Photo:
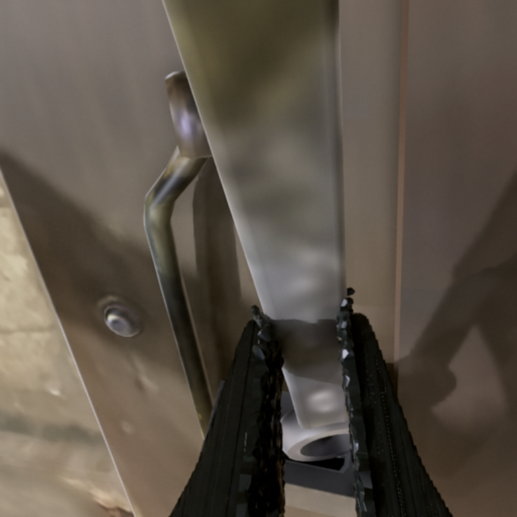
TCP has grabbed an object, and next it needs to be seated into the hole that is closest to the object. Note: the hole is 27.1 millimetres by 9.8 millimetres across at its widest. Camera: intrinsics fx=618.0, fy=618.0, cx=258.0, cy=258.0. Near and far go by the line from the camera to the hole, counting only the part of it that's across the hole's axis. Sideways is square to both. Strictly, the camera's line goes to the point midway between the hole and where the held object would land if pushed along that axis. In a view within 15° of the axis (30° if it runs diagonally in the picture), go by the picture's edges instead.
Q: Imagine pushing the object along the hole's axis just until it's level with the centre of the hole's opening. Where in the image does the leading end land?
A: (330, 445)
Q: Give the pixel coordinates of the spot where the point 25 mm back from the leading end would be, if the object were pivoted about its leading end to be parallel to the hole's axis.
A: (318, 417)
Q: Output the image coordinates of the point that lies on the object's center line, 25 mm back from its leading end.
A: (324, 415)
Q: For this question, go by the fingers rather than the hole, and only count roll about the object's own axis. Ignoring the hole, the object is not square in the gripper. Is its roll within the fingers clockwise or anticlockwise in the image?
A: Anticlockwise
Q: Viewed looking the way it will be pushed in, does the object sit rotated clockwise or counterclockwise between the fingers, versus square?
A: counterclockwise
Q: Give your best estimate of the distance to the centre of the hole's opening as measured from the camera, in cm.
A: 19.4 cm
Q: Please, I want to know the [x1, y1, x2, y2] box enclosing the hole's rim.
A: [254, 421, 348, 471]
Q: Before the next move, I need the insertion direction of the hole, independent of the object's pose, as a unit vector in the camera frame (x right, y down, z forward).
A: [0.21, 0.52, 0.83]
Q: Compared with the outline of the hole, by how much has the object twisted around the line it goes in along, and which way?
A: Anticlockwise, 24°.
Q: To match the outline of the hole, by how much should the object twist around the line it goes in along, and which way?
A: Clockwise, 24°.
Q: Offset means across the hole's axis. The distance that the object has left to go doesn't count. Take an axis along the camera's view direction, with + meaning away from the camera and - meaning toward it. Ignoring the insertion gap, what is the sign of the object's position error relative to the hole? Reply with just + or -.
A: -
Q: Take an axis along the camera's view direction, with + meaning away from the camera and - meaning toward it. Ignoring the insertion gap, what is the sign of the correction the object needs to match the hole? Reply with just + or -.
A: +
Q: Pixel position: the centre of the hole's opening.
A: (300, 445)
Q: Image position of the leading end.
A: (329, 443)
